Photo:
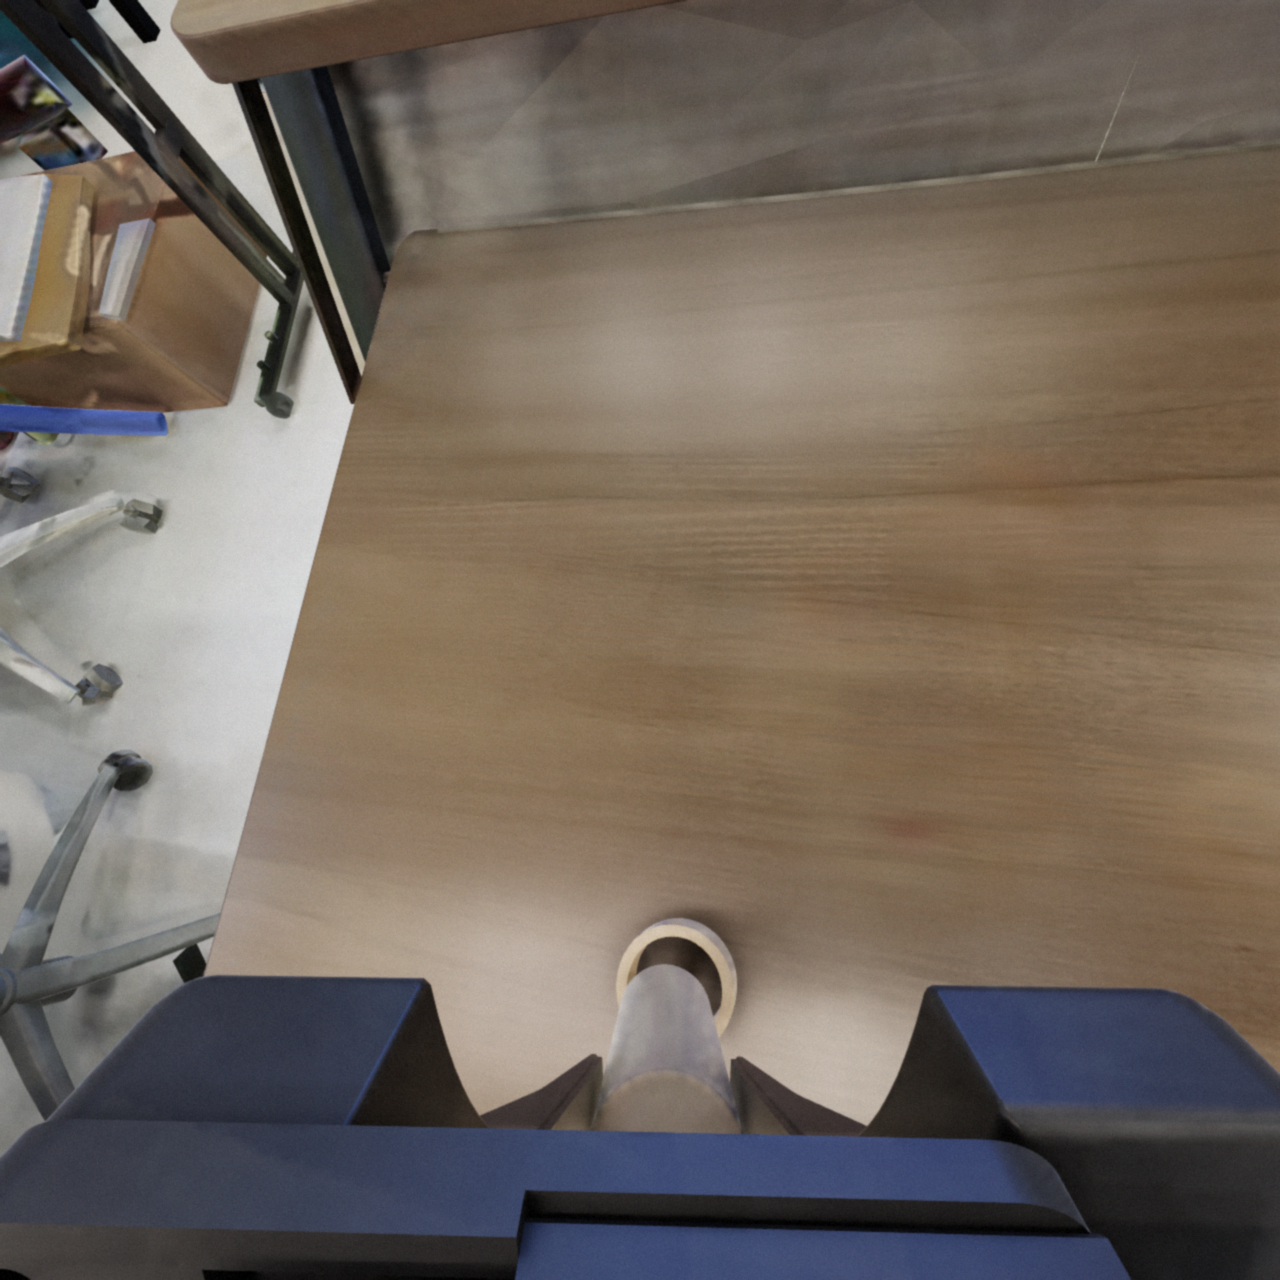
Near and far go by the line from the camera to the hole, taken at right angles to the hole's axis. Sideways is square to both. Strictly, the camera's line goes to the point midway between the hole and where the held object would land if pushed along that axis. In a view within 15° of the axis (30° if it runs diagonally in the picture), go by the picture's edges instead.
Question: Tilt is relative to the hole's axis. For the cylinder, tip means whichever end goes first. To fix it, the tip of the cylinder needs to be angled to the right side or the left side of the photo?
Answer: It needs to be angled to the right side.

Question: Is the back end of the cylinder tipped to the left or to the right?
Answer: right

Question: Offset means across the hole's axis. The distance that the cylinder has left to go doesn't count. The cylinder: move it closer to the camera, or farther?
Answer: Closer

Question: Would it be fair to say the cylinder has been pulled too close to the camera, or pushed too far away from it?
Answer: pushed
